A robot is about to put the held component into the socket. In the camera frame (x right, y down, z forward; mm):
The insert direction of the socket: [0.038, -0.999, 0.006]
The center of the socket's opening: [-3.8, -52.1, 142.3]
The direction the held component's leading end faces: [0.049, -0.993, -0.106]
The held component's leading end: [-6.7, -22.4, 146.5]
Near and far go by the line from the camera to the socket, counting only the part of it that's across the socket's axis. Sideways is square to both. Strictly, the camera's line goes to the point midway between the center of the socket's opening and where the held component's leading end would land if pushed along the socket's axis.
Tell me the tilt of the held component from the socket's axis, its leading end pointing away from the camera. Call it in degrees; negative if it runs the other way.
-6

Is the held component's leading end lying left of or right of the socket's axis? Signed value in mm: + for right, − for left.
-1.6

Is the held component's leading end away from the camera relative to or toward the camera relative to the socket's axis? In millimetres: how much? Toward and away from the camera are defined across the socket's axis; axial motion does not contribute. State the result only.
Away, 4.5 mm
